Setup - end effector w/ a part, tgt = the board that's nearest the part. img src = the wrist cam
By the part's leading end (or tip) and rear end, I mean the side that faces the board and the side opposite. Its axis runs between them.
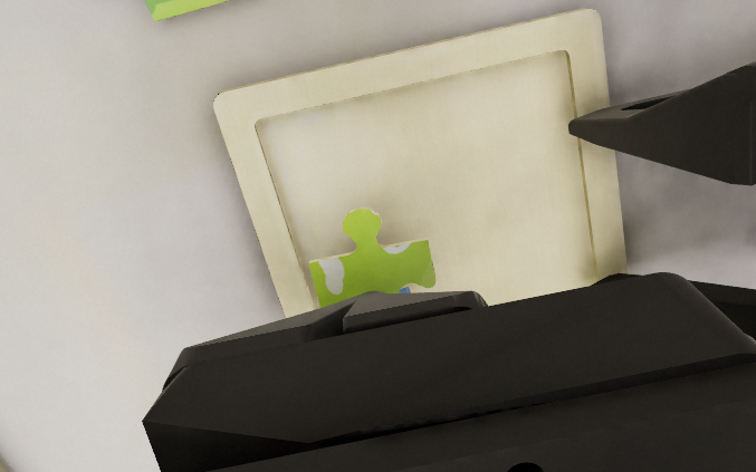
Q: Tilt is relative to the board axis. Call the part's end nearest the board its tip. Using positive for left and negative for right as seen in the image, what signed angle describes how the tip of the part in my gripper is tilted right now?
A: -5°

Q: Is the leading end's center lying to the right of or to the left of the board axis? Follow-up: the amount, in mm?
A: 23.6 mm left

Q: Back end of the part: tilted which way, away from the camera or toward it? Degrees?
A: Toward the camera, 8°

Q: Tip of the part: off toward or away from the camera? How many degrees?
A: Away, 8°
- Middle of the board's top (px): (446, 229)
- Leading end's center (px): (381, 304)
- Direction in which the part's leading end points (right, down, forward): [-0.04, -0.29, 0.96]
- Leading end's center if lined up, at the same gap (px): (472, 275)
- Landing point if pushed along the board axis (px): (370, 254)
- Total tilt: 10°
